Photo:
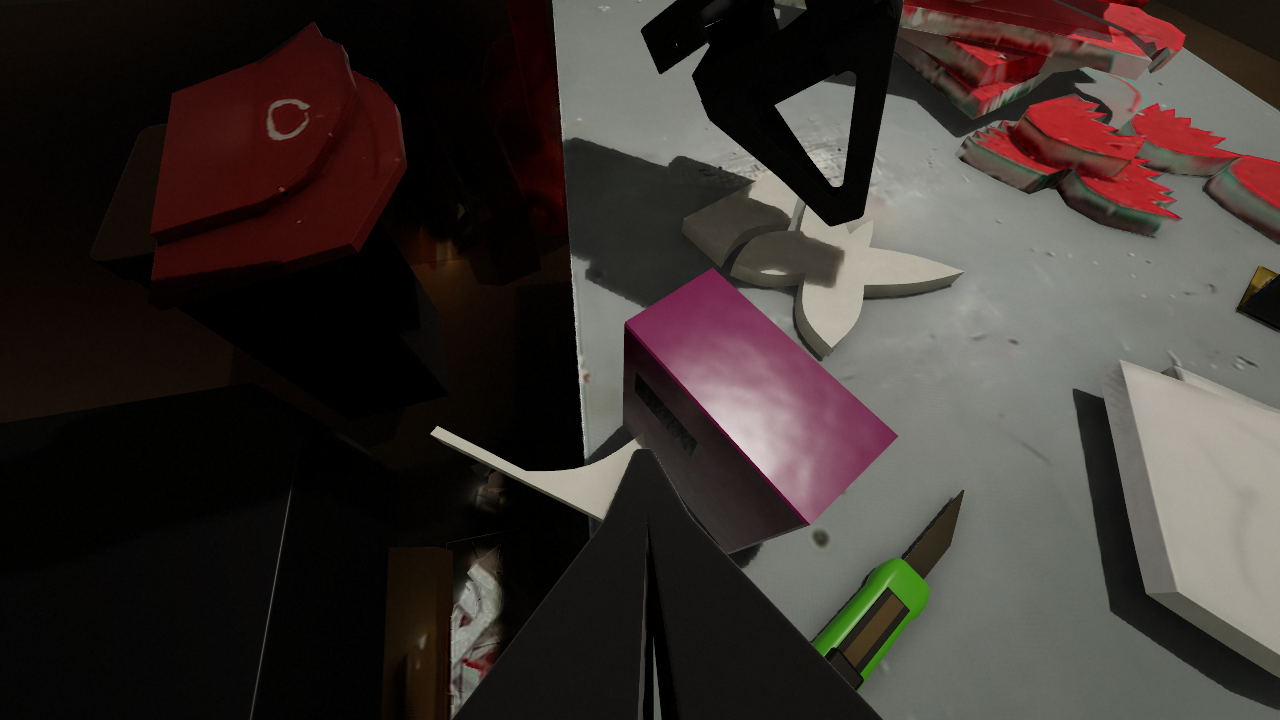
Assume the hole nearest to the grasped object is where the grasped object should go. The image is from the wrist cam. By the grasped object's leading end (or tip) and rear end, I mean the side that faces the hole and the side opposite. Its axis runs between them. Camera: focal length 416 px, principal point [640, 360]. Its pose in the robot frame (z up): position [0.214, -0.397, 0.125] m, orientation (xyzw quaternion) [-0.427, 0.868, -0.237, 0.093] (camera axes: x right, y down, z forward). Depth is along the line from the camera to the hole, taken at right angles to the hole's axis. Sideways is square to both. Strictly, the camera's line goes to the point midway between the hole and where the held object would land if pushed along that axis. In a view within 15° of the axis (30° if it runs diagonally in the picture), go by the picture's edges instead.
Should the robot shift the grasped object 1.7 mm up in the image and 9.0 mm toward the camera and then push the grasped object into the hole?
Not yet. Swing the grasped object's rear end 27° up in the image and 5° away from the camera, pivoting on its leading end. Roll it 3° clockwise, as seen from its rear end. Then make that move, and slide it straight in.

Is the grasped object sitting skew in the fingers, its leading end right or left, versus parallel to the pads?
Right

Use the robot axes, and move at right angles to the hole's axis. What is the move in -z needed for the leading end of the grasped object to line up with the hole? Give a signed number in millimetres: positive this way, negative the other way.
-9.2

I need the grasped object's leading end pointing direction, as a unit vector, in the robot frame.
[0.46, -0.89, 0.03]

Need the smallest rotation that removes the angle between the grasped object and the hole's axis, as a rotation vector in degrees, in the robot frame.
[2, 0, -27]

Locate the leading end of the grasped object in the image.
[644, 436]

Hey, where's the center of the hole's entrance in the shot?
[663, 414]

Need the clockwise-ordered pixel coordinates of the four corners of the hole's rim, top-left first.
[635, 371], [698, 442], [690, 457], [634, 391]

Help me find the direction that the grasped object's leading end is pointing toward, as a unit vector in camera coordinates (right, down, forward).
[0.42, -0.80, 0.44]

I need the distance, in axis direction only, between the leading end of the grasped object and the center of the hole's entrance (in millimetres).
6.0 mm

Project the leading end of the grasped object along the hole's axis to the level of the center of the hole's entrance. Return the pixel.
[659, 425]
